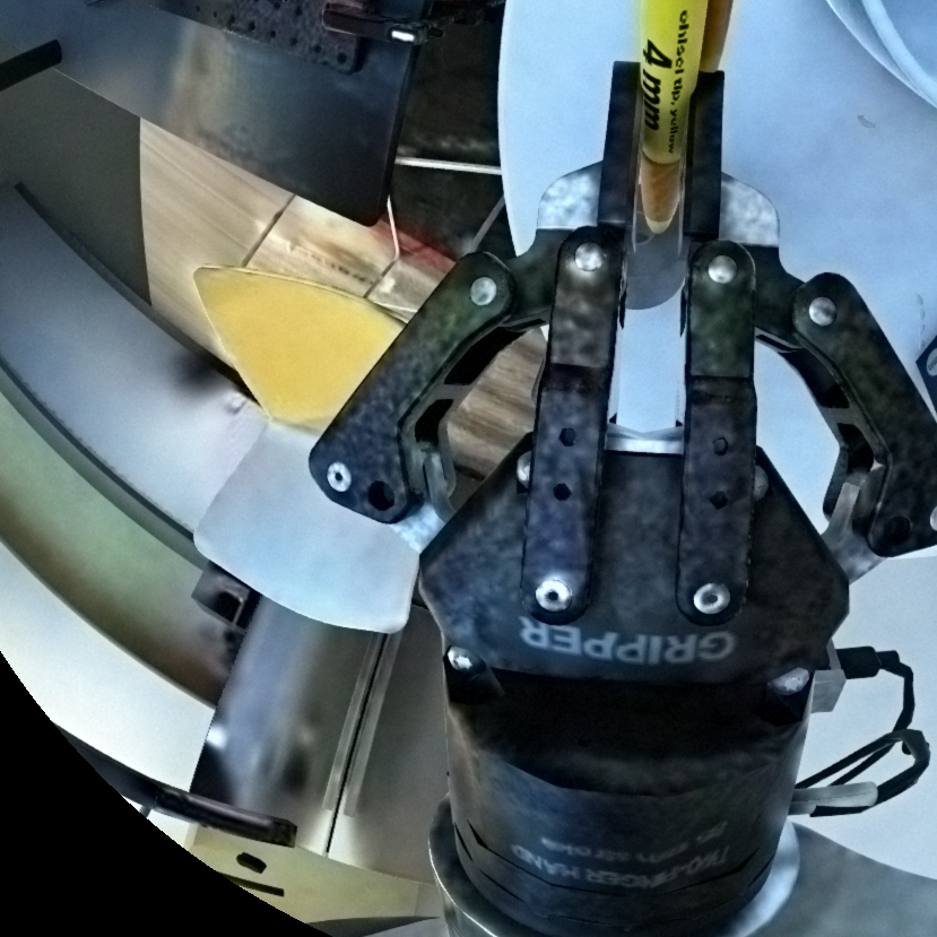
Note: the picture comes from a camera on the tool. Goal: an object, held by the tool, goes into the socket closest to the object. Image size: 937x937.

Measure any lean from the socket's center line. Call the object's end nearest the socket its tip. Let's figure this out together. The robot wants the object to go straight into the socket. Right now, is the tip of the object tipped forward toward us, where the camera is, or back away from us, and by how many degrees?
Back away from us, 8 degrees.

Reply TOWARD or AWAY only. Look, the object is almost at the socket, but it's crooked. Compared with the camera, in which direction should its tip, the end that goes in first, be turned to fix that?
TOWARD

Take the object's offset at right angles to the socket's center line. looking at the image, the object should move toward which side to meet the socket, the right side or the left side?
the left side

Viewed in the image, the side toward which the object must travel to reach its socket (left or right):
Left

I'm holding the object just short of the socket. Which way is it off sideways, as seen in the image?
Right.
